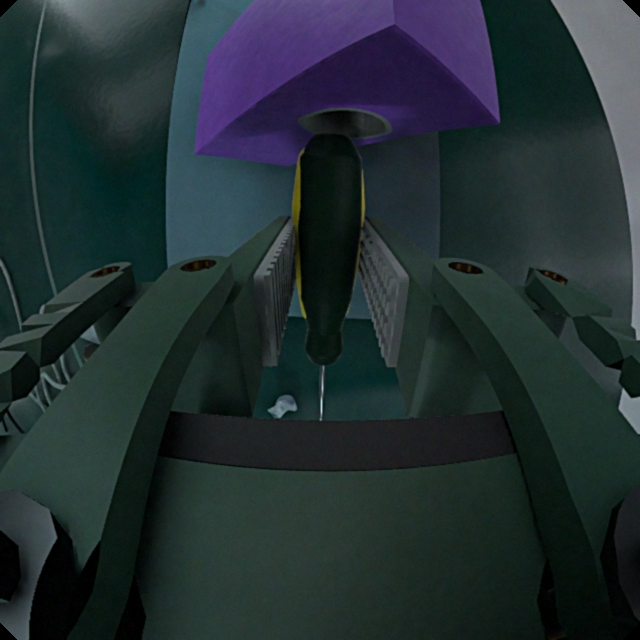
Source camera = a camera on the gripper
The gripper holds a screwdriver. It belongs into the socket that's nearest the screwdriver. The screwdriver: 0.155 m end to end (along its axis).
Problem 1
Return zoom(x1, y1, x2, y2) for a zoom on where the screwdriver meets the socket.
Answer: zoom(170, 30, 510, 370)
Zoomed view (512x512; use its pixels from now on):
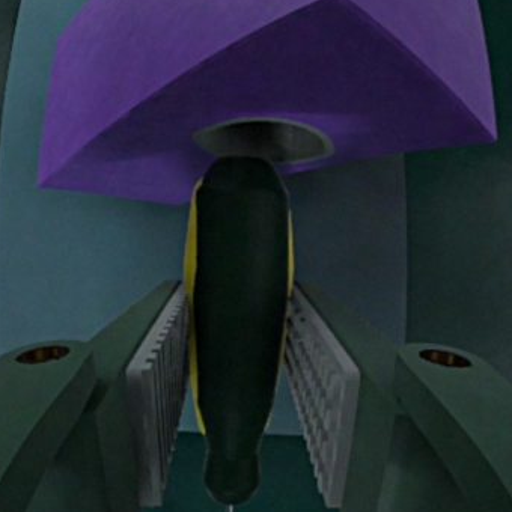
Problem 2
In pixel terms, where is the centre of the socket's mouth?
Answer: (265, 143)
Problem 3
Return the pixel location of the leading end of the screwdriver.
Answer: (242, 155)
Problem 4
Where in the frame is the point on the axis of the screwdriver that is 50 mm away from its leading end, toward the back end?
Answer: (235, 352)
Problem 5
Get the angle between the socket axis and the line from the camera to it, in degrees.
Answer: 68°
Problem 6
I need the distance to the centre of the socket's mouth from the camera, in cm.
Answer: 11.3 cm
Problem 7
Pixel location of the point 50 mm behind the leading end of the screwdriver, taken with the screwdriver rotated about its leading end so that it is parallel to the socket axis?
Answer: (234, 357)
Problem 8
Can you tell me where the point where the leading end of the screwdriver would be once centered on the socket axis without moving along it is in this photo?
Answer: (264, 150)
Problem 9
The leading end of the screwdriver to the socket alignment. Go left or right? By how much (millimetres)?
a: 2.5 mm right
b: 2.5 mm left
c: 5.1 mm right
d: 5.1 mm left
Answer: c
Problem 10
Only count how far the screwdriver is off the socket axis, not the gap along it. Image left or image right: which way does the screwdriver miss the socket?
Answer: Image left
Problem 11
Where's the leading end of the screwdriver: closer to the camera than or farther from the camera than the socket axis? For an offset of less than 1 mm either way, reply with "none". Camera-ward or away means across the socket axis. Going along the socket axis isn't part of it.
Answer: Farther
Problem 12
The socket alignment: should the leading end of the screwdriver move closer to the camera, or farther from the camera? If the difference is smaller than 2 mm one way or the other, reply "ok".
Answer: Closer
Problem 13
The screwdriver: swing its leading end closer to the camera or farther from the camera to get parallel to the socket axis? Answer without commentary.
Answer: Farther
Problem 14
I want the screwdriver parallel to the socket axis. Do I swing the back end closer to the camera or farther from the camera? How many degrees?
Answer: Closer, 9°
